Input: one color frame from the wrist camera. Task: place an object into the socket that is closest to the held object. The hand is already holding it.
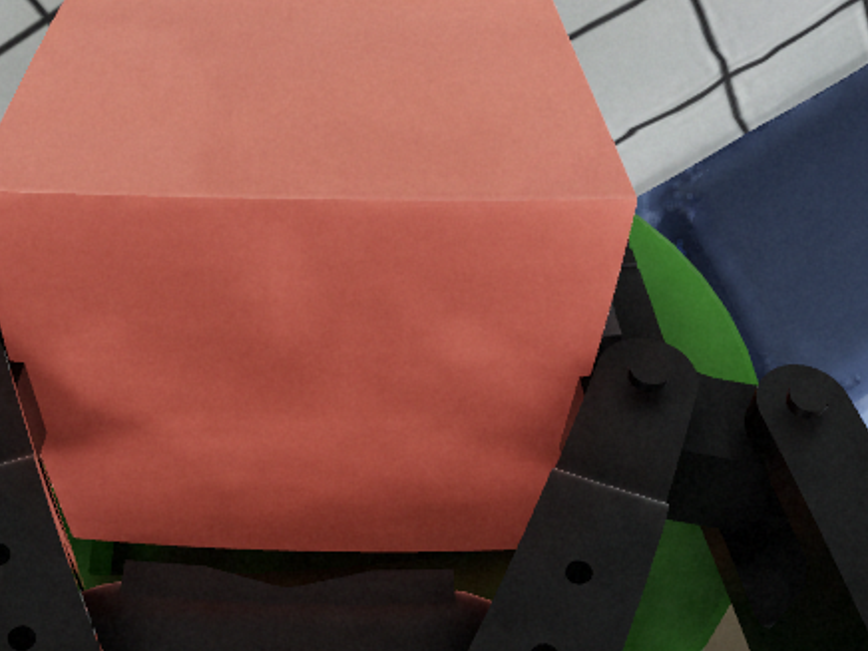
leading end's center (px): (307, 380)
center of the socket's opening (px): (316, 384)
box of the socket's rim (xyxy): [88, 228, 570, 575]
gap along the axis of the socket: 2.1 mm
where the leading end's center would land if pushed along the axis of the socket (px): (308, 388)
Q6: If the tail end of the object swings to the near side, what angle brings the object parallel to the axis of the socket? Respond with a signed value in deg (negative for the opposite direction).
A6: 0
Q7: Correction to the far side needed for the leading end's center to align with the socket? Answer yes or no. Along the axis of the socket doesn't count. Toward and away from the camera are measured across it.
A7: yes
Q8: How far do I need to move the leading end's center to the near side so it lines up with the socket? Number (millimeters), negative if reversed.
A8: -0.8
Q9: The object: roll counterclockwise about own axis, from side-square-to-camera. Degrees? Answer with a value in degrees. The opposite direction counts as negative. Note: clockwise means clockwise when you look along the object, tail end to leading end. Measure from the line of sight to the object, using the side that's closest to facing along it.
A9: -3
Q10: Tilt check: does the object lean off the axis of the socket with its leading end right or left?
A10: left
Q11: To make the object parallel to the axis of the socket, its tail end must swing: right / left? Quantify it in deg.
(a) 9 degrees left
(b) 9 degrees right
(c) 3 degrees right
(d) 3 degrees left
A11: d
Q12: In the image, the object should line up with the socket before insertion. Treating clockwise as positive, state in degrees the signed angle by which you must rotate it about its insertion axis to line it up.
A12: -4°
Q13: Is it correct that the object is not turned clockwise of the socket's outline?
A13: No
